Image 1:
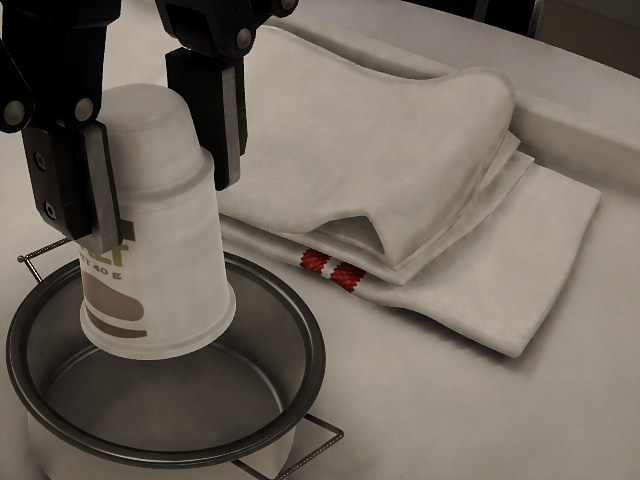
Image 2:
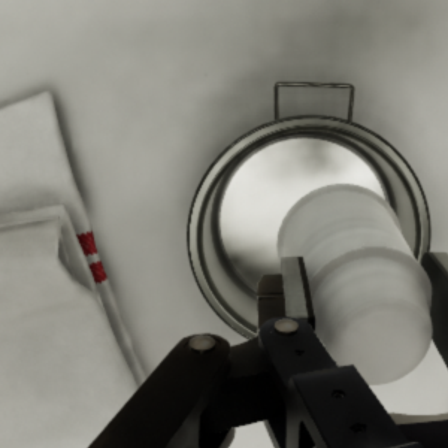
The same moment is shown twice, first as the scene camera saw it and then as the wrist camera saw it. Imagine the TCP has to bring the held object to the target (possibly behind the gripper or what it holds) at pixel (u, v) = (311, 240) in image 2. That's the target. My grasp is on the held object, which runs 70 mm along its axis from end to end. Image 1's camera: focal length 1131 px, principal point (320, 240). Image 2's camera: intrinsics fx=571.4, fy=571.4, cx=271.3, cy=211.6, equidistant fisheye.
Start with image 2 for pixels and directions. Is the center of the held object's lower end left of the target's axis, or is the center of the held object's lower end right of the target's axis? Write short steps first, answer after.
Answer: Leading end at (339, 243), target at (311, 240)
Gap along the axis ≈ 20.3 mm
Pushed straight in, it lands at (333, 231)
Its miss has a component of 21.3 px right
Scale that way ≈ 2.49 px/mm
Offset = 21.3 / 2.49 = 8.6 mm
So: Right
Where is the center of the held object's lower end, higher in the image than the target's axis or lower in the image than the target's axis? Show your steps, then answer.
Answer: Leading end at (339, 243), target at (311, 240)
Gap along the axis ≈ 20.3 mm
Pushed straight in, it lands at (333, 231)
Its miss has a component of 8.6 px up in the image
Scale that way ≈ 2.45 px/mm
Offset = 8.6 / 2.45 = 3.5 mm
So: Higher
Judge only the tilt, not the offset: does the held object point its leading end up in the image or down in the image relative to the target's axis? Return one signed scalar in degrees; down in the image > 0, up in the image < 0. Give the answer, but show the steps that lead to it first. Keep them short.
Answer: Leading end at (339, 243)
50 mm back along its center line: (367, 311)
If it were straight, that would be at (360, 283)
The difference has a component of 28.2 px down in the image
At about 3.35 px/mm, that's 28.2 / 3.35 = 8.4 mm
Its rear end leans asin(8.4 / 50) = 10° that way, so its leading end points up in the image
So: -10
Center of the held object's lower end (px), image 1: (158, 311)
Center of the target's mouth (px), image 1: (169, 341)
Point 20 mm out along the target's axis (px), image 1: (172, 294)
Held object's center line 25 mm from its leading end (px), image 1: (150, 241)
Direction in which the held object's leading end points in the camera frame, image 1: [0.02, 0.83, 0.56]
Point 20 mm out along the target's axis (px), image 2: (315, 252)
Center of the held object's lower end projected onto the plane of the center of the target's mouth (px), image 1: (155, 359)
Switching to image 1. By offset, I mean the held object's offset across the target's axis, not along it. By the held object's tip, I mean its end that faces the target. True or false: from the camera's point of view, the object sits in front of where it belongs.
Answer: True
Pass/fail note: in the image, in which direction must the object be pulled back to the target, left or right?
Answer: Right
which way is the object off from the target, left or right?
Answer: left
